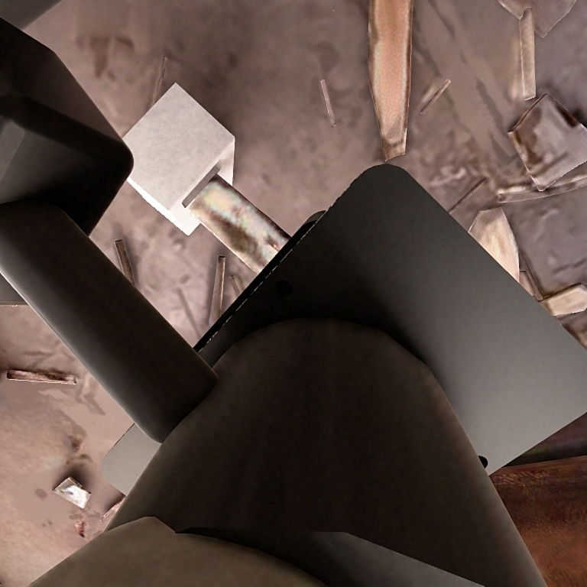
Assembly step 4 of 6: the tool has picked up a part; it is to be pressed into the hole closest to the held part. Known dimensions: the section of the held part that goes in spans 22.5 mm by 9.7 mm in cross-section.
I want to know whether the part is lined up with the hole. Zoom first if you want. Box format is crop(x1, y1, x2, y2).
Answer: crop(160, 130, 310, 280)
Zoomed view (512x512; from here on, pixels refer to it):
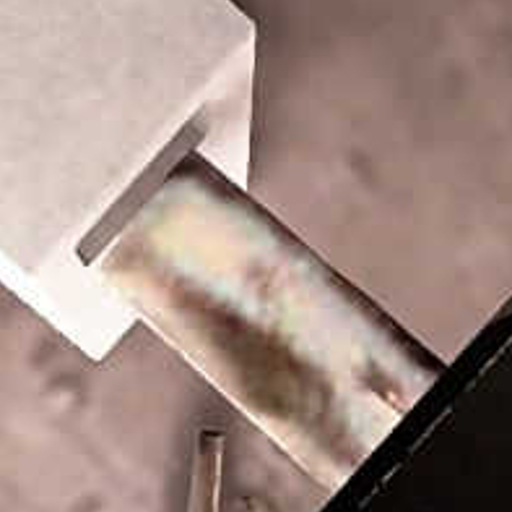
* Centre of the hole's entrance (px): (146, 185)
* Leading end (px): (143, 211)
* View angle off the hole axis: 77 degrees
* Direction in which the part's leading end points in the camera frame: [-0.76, -0.65, -0.09]
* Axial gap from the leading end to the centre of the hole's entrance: 1.9 mm
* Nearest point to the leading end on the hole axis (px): (157, 195)
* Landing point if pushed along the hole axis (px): (132, 202)
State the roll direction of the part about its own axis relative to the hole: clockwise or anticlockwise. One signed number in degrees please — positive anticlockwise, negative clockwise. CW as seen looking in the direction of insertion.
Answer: 4
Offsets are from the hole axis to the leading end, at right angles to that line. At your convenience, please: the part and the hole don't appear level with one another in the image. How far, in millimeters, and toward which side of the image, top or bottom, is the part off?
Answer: Toward the bottom, 3.0 mm
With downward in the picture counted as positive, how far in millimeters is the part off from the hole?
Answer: +3.0 mm
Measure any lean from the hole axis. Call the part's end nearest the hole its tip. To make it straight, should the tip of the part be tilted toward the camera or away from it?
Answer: The tip should be tilted 4° toward the camera.
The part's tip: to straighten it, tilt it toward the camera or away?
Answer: Toward, by 4°.
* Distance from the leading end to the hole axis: 3.0 mm
